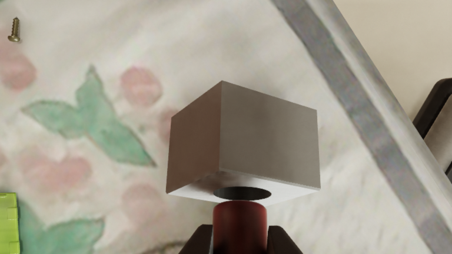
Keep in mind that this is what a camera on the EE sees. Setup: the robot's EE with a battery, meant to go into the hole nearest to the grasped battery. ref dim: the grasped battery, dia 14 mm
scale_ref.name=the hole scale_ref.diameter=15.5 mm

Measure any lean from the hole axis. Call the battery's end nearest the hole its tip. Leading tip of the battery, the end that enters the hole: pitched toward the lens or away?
Away

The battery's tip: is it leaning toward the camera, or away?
away

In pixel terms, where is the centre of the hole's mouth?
x=242, y=194

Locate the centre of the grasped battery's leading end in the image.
x=239, y=203

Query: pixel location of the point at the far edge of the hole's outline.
x=241, y=200

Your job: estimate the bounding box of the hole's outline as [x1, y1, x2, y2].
[213, 186, 271, 200]

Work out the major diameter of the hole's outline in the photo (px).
58 px

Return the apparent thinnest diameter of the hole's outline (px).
14 px

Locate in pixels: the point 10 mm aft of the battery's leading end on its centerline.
x=239, y=242

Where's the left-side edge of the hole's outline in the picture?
x=212, y=193

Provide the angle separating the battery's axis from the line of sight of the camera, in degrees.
70.9°

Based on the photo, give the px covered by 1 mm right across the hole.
3.8

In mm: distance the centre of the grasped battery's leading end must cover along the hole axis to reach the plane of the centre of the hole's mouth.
3.0 mm

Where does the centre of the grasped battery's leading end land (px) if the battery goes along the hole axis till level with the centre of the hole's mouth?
x=239, y=192
